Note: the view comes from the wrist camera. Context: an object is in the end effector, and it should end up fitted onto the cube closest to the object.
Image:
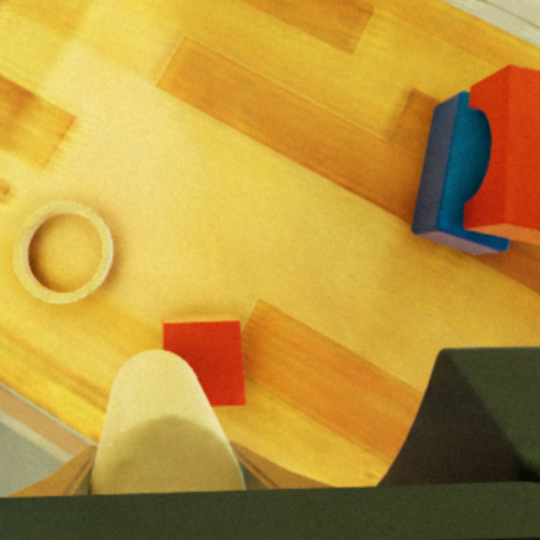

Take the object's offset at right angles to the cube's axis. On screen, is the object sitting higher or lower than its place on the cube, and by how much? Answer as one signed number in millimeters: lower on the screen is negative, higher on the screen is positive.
-7 mm
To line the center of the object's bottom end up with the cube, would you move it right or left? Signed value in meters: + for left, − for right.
-0.018
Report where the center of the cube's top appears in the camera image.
(203, 363)
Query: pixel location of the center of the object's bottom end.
(155, 398)
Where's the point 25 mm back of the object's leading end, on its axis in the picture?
(157, 418)
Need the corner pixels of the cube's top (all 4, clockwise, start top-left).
(162, 322), (240, 320), (246, 406), (165, 409)
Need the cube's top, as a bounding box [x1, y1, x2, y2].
[162, 320, 246, 409]
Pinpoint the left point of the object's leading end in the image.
(110, 399)
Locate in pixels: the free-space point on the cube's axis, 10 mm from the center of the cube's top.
(206, 367)
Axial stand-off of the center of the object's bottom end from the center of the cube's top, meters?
Hard to tell when looking along the axis: roughly 0.016 to 0.041 m. A side view would help.
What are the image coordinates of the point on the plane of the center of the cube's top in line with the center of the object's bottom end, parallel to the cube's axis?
(154, 385)
